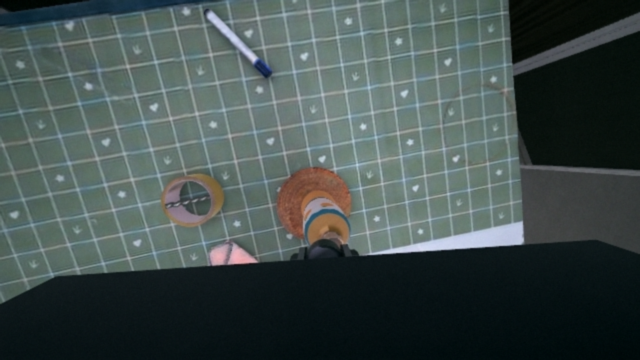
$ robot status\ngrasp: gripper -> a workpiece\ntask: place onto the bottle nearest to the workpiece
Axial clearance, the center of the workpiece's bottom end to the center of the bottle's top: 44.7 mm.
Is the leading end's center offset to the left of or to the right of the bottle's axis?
Left

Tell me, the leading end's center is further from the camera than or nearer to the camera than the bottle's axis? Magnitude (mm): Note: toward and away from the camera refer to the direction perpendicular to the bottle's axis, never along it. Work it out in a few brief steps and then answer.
Leading end at [324, 253], bottle at [333, 246]
Gap along the axis ≈ 44.7 mm
Pushed straight on, it lands at [319, 235]
Its miss has a component of 15.2 px nearer to the camera
Scale that way ≈ 0.85 px/mm
Offset = 15.2 / 0.85 = 17.9 mm
Answer: Nearer, 17.9 mm
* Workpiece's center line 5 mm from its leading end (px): [324, 256]
